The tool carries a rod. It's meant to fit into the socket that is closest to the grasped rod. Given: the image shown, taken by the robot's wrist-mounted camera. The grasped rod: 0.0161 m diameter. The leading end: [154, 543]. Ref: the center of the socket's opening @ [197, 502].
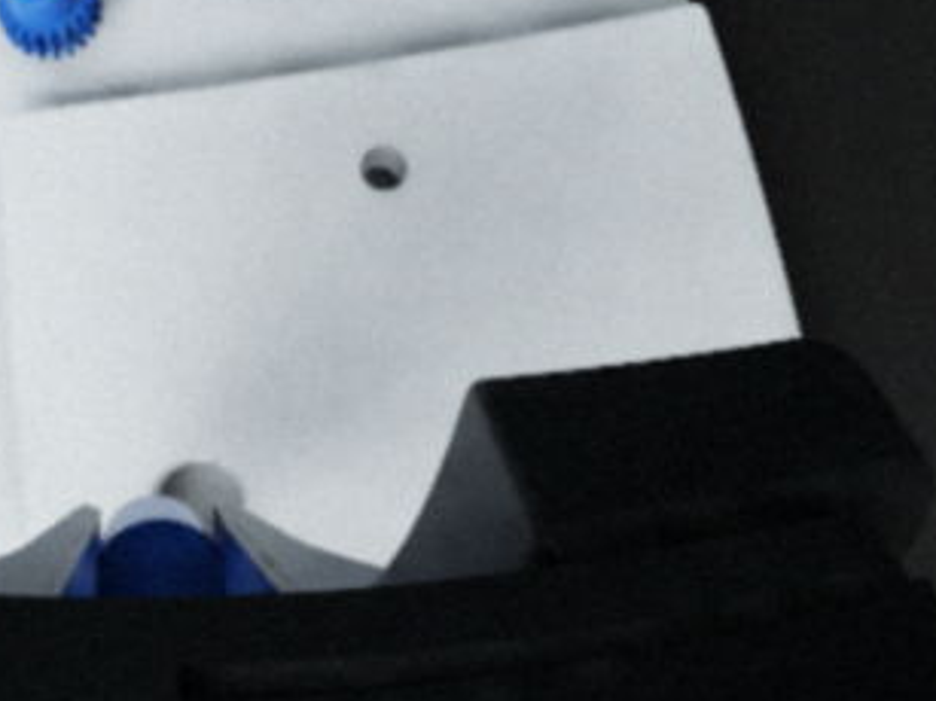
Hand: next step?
Tilt the rod's rear end 6 deg to the left and 5 deg toward the top of the picture, pivoting on its leading end. Shift the rod 5.4 mm to the right and 7.3 mm toward the top of the picture. Then push it straight in.
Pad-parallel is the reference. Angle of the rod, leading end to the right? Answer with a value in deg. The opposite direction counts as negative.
0
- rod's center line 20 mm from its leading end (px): [156, 556]
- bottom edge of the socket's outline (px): [197, 547]
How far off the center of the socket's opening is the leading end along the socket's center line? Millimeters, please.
Hard to tell when looking along the axis: probably 16 to 39 mm. A look from the side would settle it.
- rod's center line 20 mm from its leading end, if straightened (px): [140, 545]
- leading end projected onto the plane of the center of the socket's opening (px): [167, 541]
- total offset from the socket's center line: 9.0 mm
